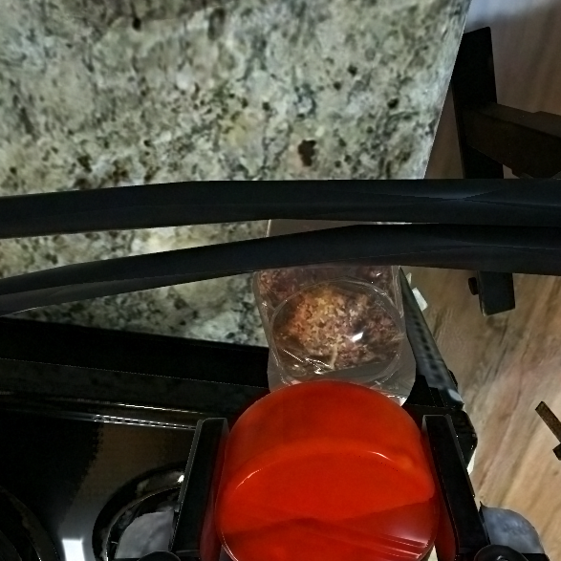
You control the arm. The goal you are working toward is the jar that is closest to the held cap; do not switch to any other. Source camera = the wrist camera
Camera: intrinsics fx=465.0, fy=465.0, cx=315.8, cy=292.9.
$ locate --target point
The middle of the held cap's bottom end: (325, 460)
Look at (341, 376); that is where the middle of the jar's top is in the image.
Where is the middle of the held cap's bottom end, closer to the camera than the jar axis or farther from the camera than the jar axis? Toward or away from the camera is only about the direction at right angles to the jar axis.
farther

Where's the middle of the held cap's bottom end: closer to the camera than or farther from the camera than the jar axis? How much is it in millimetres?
farther, 5.1 mm

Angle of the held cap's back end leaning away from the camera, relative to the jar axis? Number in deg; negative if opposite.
-1

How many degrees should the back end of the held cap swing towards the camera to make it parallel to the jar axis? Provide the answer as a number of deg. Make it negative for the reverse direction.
-1

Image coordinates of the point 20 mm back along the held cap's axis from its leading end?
(327, 522)

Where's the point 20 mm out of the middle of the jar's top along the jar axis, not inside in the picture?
(346, 417)

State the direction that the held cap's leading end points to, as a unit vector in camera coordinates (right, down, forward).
[-0.01, -0.45, 0.89]

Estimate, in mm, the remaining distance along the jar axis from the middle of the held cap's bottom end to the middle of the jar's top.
31.0 mm

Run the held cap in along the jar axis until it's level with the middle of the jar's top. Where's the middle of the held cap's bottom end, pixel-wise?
(321, 389)

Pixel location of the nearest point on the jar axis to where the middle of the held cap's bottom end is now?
(349, 445)

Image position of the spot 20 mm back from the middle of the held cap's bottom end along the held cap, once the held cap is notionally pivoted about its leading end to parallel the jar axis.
(328, 523)
